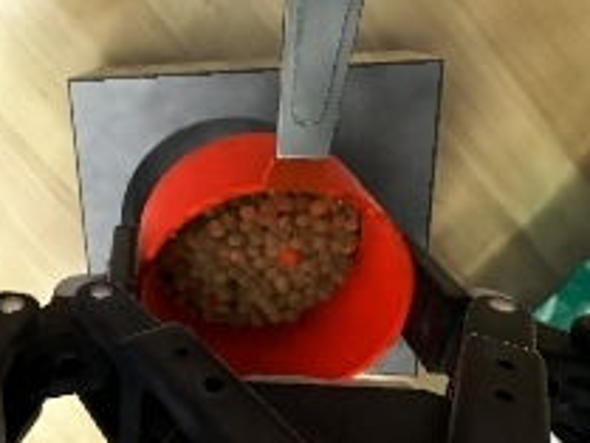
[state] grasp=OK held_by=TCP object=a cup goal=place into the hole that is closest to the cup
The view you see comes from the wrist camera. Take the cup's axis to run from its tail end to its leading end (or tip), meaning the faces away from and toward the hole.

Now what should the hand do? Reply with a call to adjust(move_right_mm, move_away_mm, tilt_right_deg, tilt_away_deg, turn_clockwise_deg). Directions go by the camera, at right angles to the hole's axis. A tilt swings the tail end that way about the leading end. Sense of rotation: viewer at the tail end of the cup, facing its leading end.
adjust(-6.1, 2.5, -9, -10, 0)
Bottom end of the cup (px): (251, 236)
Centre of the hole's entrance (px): (232, 230)
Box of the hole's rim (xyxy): [121, 117, 354, 330]
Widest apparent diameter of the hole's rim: 233 px
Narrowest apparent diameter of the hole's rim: 212 px
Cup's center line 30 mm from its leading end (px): (270, 296)
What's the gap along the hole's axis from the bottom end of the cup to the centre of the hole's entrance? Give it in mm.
Can't tell exactly at this size: about 0 to 18 mm. A closer look would settle it.
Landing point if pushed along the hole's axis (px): (251, 223)
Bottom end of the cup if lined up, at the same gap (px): (232, 242)
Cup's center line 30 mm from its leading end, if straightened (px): (252, 279)
